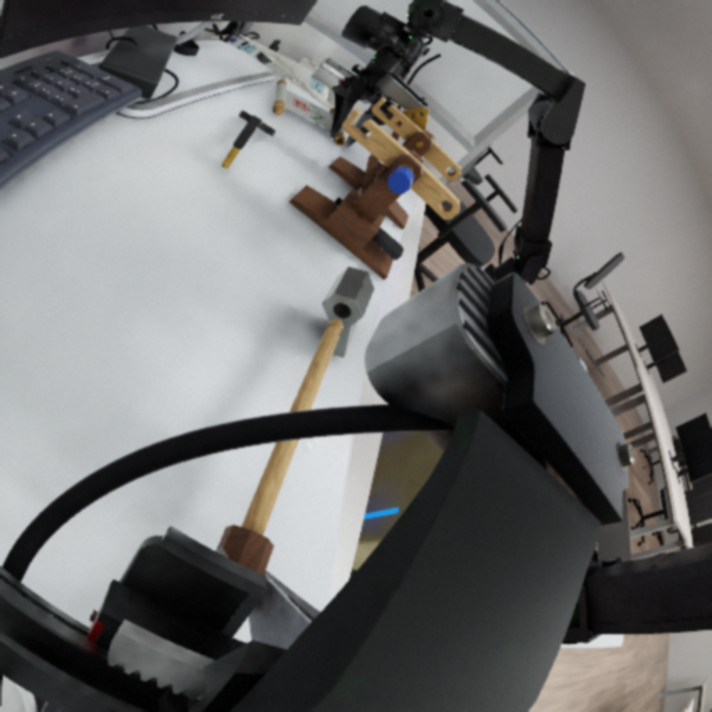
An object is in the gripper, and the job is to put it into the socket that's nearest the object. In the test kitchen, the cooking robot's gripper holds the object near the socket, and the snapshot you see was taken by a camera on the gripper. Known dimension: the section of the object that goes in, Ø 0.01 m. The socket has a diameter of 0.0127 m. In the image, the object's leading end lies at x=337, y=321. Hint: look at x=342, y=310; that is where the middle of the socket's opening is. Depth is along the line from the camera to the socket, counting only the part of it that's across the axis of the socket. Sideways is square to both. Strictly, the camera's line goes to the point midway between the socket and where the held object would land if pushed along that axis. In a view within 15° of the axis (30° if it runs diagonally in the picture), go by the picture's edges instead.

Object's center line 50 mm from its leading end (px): x=316, y=372
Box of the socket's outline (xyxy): [333, 303, 351, 318]
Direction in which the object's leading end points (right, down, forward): [0.21, -0.65, 0.73]
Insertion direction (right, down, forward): [0.26, -0.69, 0.68]
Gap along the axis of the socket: 5.2 mm
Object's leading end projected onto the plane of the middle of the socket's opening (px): x=339, y=316
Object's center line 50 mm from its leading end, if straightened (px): x=312, y=375
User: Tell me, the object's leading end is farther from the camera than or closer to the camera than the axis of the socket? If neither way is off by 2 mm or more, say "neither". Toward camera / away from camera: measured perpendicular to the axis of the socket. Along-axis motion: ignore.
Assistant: Farther
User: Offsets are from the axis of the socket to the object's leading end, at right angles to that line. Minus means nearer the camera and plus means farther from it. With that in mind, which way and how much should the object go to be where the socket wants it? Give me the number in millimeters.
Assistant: -6.0 mm
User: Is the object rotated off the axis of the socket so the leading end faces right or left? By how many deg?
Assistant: Left, 1°
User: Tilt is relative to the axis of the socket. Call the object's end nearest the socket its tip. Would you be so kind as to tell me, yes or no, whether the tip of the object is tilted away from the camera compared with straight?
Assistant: Yes
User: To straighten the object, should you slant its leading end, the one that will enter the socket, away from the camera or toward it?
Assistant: toward
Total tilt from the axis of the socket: 5°
